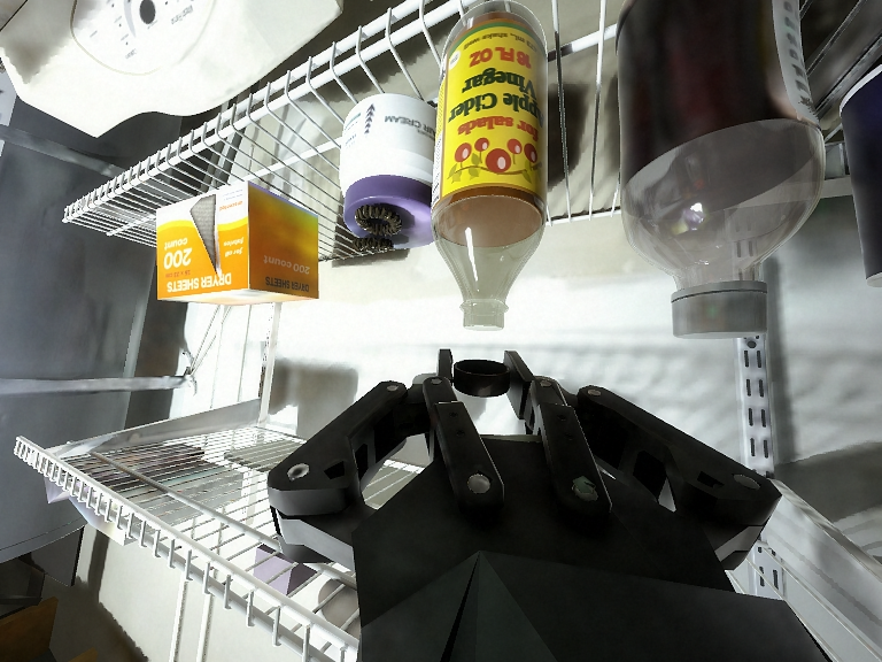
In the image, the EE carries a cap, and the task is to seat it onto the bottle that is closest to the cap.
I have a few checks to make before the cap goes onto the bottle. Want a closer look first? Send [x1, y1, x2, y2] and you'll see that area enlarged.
[430, 290, 550, 410]
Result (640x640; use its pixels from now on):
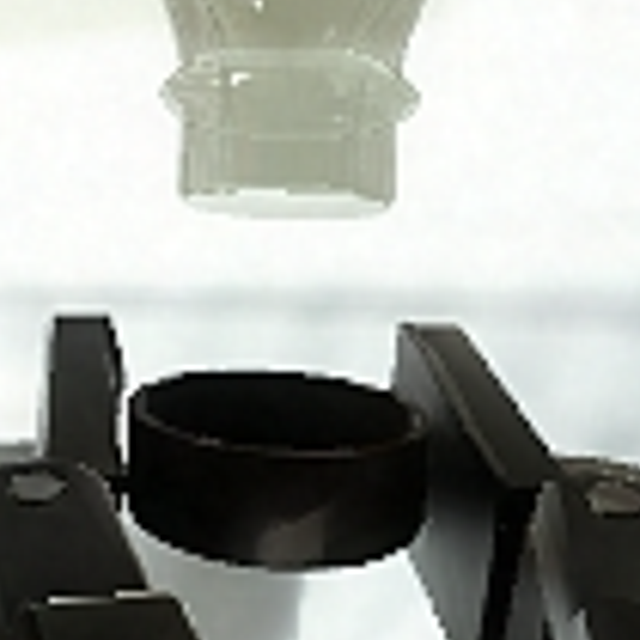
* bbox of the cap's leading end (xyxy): [126, 367, 432, 455]
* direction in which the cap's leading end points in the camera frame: [0.03, -0.99, -0.16]

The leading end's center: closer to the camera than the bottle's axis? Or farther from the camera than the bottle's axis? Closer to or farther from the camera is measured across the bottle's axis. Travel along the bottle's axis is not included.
closer
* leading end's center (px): (277, 407)
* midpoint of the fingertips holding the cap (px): (249, 393)
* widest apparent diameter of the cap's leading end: 308 px
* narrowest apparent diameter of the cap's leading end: 85 px
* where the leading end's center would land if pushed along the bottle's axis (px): (286, 185)

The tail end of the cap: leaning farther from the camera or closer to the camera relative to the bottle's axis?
farther
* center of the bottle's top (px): (284, 207)
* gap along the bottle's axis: 22.4 mm
